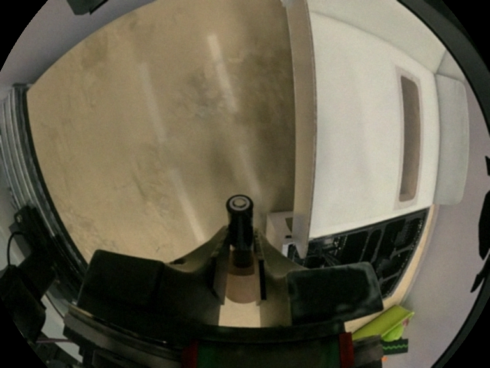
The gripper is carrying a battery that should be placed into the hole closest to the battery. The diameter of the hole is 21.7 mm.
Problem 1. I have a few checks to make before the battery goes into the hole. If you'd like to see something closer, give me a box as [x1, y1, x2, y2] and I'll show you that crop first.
[190, 180, 300, 290]
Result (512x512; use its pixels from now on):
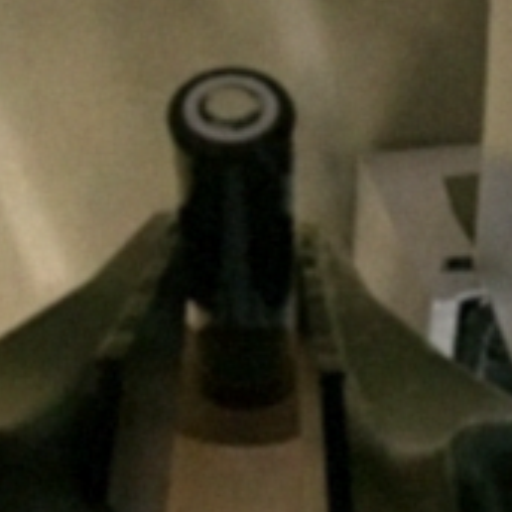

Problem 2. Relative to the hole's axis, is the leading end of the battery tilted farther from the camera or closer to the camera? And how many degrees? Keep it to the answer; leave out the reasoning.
Farther, 21°

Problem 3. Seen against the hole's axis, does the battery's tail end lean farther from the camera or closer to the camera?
Closer

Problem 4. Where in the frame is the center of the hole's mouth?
[245, 374]

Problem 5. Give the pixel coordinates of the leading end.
[243, 348]

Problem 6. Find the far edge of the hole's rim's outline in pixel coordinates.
[244, 340]

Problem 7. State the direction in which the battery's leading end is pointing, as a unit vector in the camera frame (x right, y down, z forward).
[0.01, 0.79, 0.61]

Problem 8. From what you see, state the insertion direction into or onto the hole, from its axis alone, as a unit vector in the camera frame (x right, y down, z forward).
[0.01, 0.96, 0.29]

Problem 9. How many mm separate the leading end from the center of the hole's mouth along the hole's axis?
6.3 mm

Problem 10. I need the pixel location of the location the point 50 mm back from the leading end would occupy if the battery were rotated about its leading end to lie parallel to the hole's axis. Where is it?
[237, 114]

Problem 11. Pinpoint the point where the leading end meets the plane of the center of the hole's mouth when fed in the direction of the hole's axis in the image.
[243, 372]
